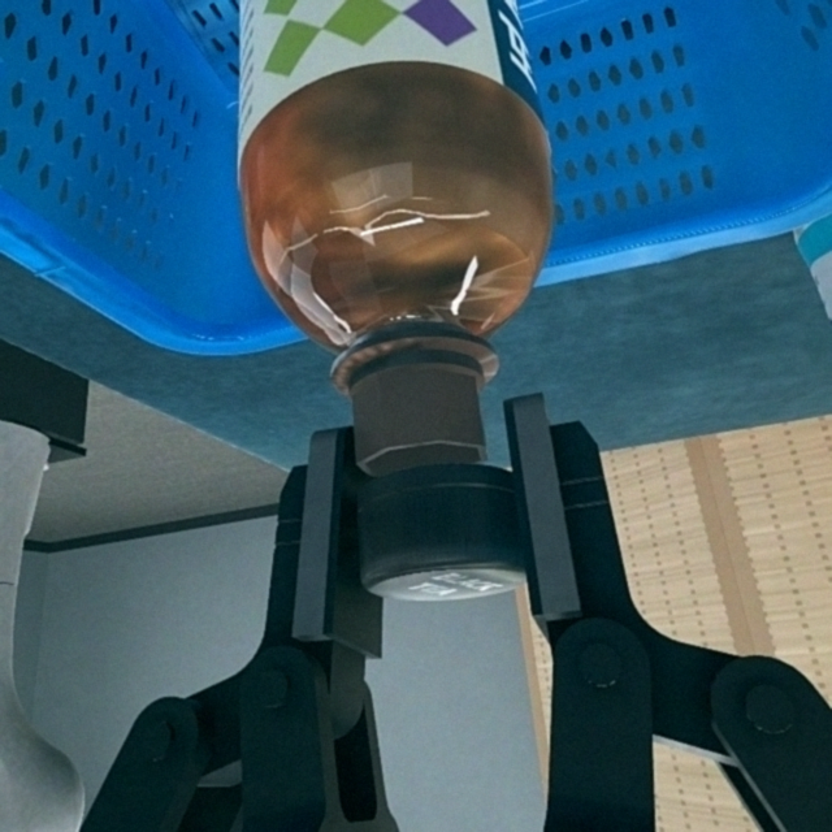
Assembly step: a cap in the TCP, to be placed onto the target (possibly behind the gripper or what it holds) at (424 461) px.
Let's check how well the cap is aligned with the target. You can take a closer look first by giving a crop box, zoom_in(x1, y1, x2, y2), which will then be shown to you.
zoom_in(330, 380, 610, 660)
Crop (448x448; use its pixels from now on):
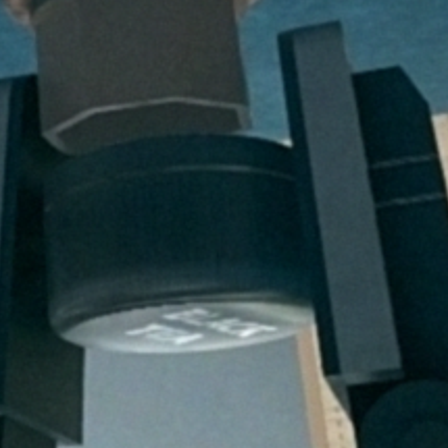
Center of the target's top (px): [150, 131]
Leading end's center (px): [178, 181]
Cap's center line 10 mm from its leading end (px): [185, 270]
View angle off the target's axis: 74°
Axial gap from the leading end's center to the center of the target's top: 6.2 mm
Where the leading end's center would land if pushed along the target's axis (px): [172, 129]

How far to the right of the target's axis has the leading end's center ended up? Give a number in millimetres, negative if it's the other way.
2.5

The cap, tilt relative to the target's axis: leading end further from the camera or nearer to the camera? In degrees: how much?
6° further
